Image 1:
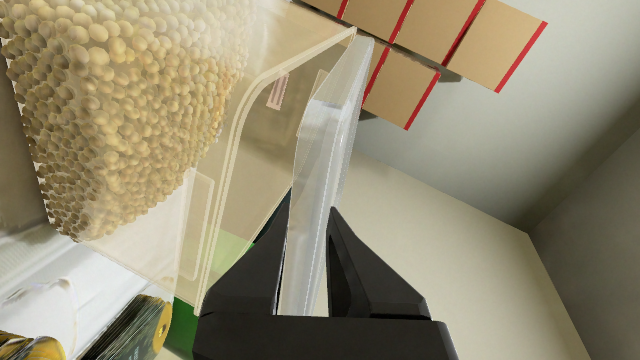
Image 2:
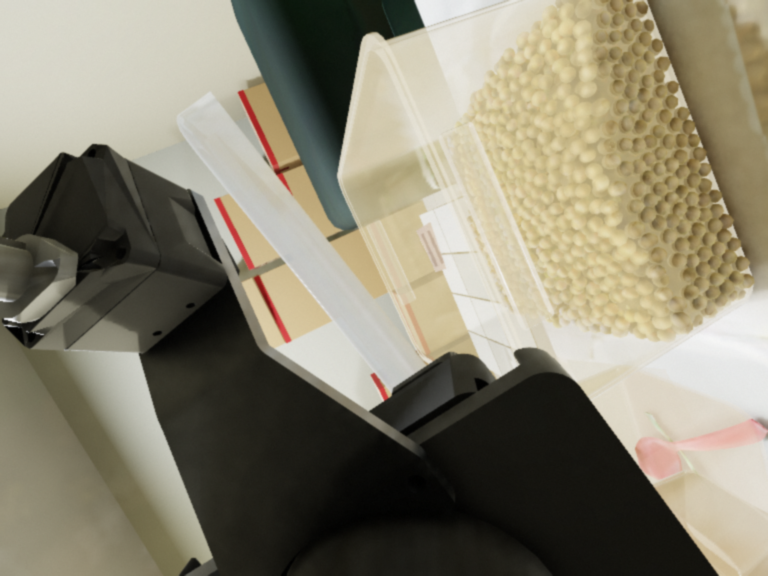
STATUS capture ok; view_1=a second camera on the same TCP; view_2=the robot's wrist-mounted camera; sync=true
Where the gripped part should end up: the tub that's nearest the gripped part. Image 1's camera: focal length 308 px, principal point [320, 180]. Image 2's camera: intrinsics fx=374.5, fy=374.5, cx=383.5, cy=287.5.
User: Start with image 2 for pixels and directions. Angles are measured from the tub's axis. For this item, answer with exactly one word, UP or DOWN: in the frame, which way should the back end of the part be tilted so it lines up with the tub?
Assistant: UP
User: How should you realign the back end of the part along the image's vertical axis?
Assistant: Tilt it up
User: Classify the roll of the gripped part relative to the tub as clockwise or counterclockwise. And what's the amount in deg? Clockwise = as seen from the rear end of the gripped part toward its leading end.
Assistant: clockwise, 0.9°
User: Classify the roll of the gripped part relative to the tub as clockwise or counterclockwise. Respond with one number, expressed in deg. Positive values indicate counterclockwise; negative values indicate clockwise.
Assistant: -0.9
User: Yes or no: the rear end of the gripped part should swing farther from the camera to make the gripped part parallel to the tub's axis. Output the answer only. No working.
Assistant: no
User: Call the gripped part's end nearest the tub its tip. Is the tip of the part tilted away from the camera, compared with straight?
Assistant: No
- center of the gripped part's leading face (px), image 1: [322, 175]
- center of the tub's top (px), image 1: [288, 155]
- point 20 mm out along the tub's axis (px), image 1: [306, 164]
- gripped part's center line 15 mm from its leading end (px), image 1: [338, 179]
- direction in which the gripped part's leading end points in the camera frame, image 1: [-0.97, -0.22, 0.10]
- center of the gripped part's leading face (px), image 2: [359, 281]
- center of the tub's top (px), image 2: [404, 262]
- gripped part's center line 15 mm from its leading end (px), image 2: [343, 293]
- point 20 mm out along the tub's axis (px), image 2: [381, 273]
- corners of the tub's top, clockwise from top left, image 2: [367, 8], [565, 456], [418, 357], [335, 179]
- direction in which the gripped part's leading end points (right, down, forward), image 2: [0.78, -0.62, 0.04]
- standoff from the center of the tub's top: 38.9 mm
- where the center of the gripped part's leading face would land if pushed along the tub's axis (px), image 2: [403, 259]
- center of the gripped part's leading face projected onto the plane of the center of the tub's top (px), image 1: [286, 157]
